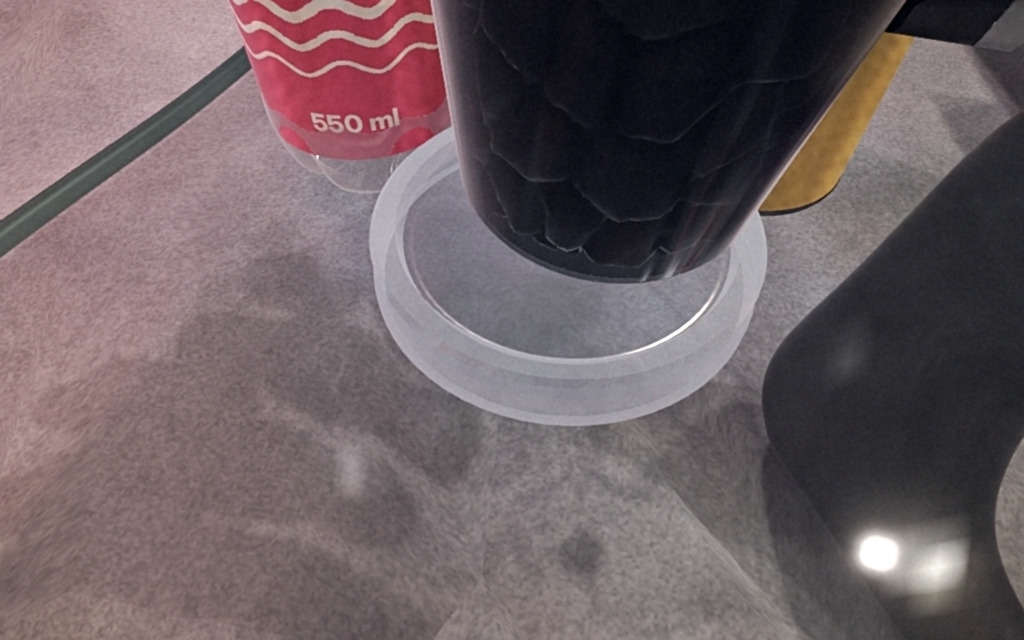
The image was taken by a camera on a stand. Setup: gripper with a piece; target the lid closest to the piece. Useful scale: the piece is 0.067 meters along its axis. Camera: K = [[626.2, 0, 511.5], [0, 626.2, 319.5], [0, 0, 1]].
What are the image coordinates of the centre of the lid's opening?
x=566, y=216

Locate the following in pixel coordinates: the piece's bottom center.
x=604, y=173

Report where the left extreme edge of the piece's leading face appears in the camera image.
x=464, y=154

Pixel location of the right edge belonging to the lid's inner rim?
x=741, y=234

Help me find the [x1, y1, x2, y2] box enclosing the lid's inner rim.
[396, 113, 740, 359]

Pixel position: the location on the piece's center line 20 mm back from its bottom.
x=626, y=74

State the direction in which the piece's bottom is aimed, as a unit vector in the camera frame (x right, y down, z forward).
[-0.04, 0.56, 0.83]

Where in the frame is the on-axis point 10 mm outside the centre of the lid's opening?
x=571, y=171

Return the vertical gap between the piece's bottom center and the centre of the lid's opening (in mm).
3.7

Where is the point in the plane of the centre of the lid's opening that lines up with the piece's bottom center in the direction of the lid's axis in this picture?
x=602, y=189

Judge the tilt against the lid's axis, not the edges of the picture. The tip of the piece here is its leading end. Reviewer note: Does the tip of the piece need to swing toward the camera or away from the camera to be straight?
The tip needs to swing 2° toward the camera.

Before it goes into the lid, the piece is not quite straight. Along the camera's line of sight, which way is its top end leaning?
Toward the camera

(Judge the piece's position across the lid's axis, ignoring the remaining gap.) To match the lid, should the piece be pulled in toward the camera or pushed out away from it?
Pulled in

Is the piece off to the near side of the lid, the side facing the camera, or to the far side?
far

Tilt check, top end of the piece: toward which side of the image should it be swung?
Left

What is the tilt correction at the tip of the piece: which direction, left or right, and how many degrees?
Right, 3°
